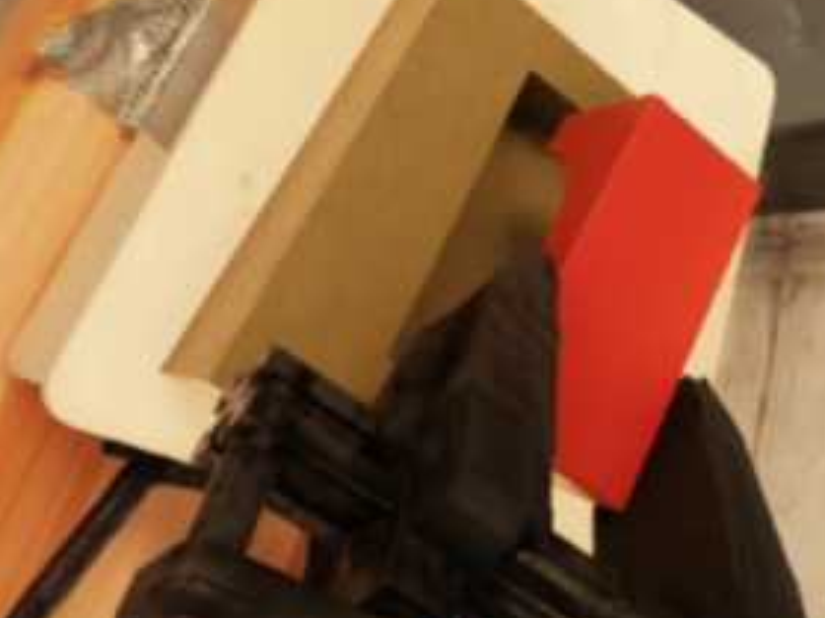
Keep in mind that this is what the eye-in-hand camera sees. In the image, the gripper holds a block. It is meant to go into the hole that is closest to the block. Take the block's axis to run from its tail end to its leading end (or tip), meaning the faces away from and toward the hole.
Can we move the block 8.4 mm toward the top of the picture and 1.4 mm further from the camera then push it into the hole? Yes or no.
No. Tilt the block's tail end 2° toward the top of the picture and 6° further from the camera, pivoting on its leading end. Turn it 3° anticlockwise, as seen from its tail end. Then make that move, and push it straight in.

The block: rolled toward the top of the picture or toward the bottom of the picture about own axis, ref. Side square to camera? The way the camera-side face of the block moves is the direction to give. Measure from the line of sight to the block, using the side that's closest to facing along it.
Up

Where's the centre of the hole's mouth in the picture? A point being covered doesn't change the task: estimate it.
[525, 242]

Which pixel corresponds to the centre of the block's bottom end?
[546, 285]

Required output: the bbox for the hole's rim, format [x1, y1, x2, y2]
[386, 68, 634, 438]

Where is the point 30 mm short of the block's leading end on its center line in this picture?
[639, 290]

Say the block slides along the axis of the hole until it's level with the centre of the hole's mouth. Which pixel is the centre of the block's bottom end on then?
[522, 286]
